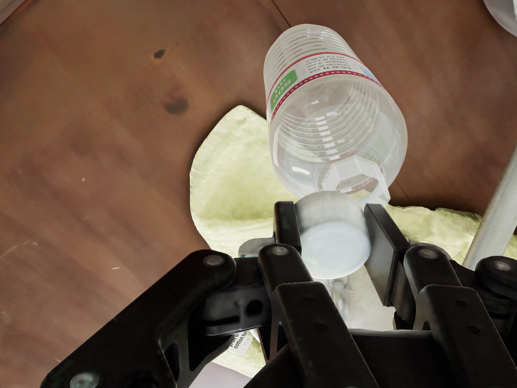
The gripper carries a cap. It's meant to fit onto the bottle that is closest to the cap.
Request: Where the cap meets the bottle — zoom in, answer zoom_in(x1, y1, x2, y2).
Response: zoom_in(230, 90, 430, 290)
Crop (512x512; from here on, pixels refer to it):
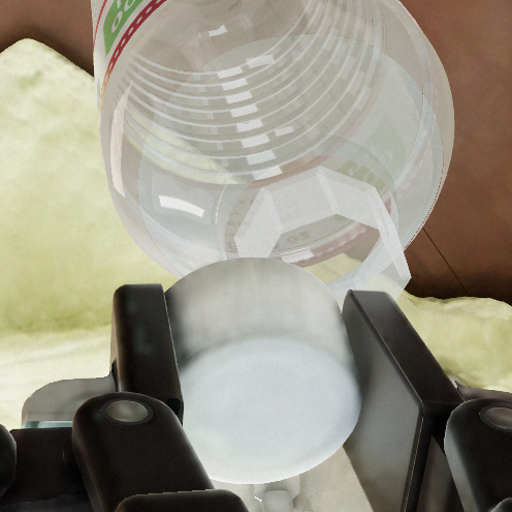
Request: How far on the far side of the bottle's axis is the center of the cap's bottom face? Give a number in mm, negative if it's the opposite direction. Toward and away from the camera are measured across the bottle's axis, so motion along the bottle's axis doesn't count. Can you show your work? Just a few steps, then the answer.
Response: Leading end at (242, 337), bottle at (329, 278)
Gap along the axis ≈ 3.9 mm
Pushed straight on, it lands at (238, 323)
Its miss has a component of 17.0 px away from the camera
Scale that way ≈ 5.51 px/mm
Offset = 17.0 / 5.51 = 3.1 mm
Answer: +3.1
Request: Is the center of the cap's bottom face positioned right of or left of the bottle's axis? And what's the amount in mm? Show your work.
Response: Leading end at (242, 337), bottle at (329, 278)
Gap along the axis ≈ 3.9 mm
Pushed straight on, it lands at (238, 323)
Its miss has a component of 100.2 px left
Scale that way ≈ 6.71 px/mm
Offset = 100.2 / 6.71 = 14.9 mm
Answer: 14.9 mm left
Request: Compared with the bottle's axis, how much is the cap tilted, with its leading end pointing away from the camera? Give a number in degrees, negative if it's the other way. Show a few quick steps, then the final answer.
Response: If it were straight, the cap would be seen about 35° from end-on
It's seen about 40° from end-on
Its rear end leans 40 - 35 = 5° away from the camera, so its leading end points towards the camera
Answer: -5
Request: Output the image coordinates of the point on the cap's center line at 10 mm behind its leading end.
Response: (251, 381)
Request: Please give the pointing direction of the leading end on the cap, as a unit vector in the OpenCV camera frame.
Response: [-0.01, -0.58, 0.81]
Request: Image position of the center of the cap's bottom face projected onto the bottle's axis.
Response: (334, 291)
